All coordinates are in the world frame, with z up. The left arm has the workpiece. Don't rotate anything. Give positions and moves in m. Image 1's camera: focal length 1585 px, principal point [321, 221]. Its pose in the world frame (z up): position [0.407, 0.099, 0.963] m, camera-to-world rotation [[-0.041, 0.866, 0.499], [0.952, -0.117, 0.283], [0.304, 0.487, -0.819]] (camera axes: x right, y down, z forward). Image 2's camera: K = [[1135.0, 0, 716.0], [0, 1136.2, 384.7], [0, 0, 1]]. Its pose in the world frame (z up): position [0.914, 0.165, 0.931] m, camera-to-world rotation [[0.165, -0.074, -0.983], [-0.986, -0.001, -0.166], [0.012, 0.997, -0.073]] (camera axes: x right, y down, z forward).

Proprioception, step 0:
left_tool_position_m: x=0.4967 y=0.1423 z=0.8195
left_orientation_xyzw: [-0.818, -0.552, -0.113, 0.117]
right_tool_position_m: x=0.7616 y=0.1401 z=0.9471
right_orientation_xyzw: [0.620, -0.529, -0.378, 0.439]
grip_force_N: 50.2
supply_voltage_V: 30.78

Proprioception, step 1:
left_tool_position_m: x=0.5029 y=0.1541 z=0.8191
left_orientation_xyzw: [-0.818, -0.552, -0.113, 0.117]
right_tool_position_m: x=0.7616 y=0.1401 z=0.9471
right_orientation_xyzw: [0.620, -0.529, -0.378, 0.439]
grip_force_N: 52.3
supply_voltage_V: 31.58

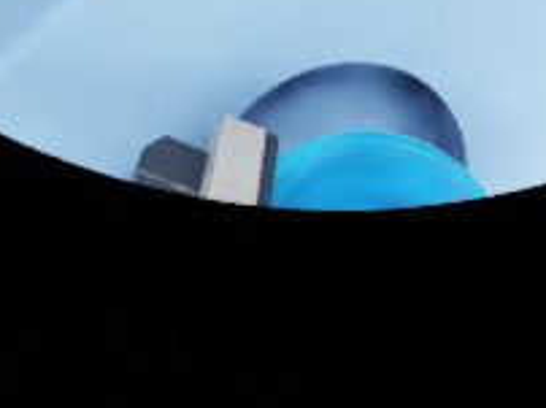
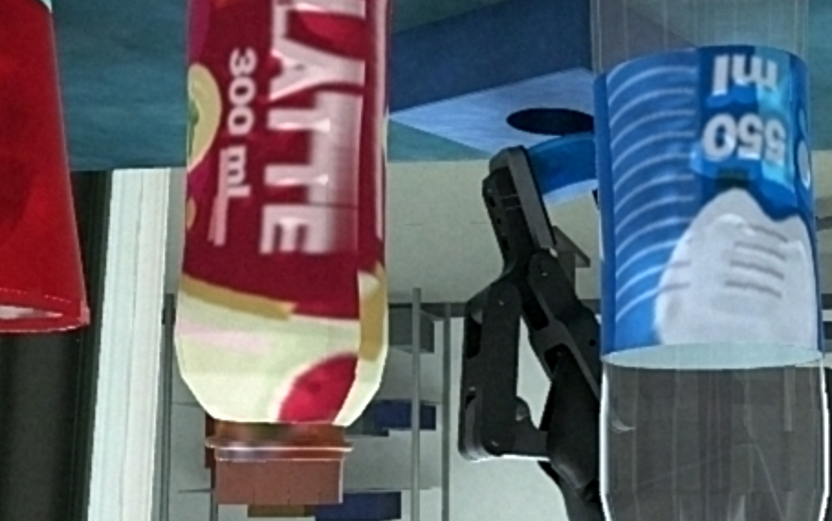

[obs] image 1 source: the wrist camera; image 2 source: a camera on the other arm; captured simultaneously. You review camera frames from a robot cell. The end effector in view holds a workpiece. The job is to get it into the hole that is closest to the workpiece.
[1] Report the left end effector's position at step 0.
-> x=0.4967 y=0.1423 z=0.8195
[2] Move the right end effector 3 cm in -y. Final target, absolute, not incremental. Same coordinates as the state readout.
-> x=0.7616 y=0.1101 z=0.9471
